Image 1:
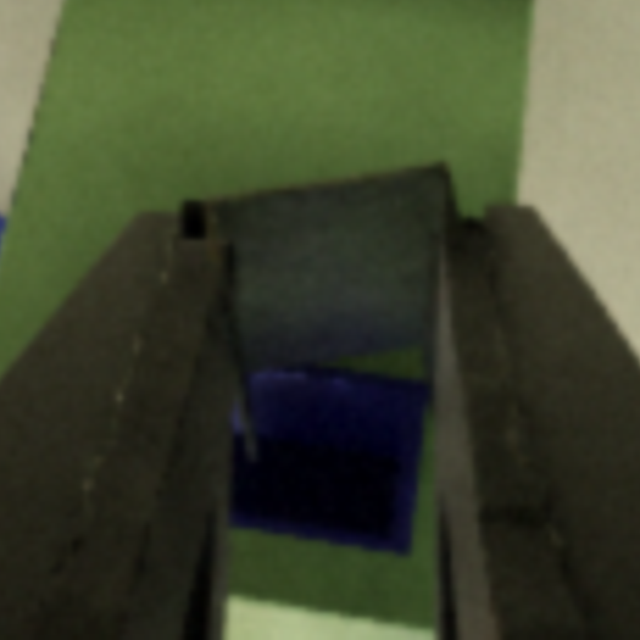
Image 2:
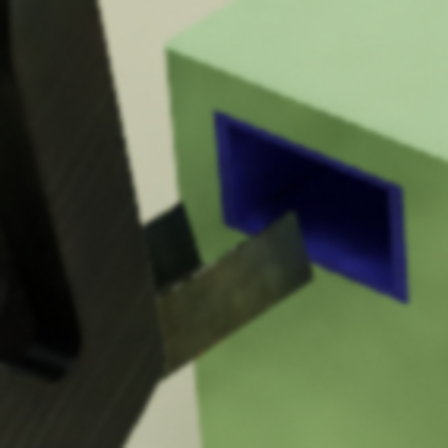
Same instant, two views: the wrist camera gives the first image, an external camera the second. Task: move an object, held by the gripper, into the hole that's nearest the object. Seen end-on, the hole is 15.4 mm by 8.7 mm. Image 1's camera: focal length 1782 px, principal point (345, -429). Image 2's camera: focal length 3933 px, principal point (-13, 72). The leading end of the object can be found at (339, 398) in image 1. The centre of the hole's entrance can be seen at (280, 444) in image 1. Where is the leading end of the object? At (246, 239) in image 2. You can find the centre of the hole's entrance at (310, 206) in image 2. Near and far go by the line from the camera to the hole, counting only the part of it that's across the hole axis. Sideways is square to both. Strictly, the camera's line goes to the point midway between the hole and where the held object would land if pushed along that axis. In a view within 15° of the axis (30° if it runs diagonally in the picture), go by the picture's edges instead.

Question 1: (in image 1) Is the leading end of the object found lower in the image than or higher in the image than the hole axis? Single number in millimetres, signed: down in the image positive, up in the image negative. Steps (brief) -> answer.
Leading end at (339, 398), hole at (280, 444)
Gap along the axis ≈ 3.3 mm
Pushed straight in, it lands at (339, 410)
Its miss has a component of 33.8 px up in the image
Scale that way ≈ 16.79 px/mm
Offset = 33.8 / 16.79 = 2.0 mm
Final answer: -2.0
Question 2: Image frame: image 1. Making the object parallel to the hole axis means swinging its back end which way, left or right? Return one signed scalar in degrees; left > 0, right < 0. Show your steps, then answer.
Leading end at (339, 398)
30 mm back along its center line: (334, 259)
If it were straight, that would be at (338, 253)
The difference has a component of 3.2 px left
At about 19.95 px/mm, that's 3.2 / 19.95 = 0.2 mm
Its back end leans asin(0.2 / 30) = 0° that way
Final answer: 0
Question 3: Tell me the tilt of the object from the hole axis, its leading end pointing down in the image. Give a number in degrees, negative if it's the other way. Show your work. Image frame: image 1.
Leading end at (339, 398)
30 mm back along its center line: (334, 259)
If it were straight, that would be at (338, 253)
The difference has a component of 5.1 px down in the image
At about 20.49 px/mm, that's 5.1 / 20.49 = 0.2 mm
Its back end leans asin(0.2 / 30) = 0° that way
Final answer: 0
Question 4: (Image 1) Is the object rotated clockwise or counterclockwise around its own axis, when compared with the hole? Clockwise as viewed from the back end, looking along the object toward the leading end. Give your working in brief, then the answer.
Across its leading end, its midline runs from (244, 413) to (434, 382)
Matched to the hole, that would run from (245, 383) to (435, 413)
So it's rolled about 17° counterclockwise
Final answer: counterclockwise
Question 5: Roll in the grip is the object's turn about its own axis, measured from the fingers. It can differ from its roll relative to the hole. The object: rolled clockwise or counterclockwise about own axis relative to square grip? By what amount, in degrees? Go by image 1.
counterclockwise, 10°
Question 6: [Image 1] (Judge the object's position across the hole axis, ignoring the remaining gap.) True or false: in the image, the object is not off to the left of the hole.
True
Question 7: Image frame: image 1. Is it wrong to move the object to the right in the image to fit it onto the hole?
Yes
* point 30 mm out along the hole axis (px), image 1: (263, 314)
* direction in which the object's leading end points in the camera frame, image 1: [0.01, 0.60, 0.80]
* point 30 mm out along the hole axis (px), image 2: (19, 398)
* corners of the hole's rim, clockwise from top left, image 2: (227, 123), (388, 189), (394, 291), (235, 222)
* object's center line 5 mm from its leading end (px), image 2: (200, 269)
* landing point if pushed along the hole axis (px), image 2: (276, 220)
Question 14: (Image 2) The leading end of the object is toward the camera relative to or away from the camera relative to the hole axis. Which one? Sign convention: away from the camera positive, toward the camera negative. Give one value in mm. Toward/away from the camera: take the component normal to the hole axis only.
4.3
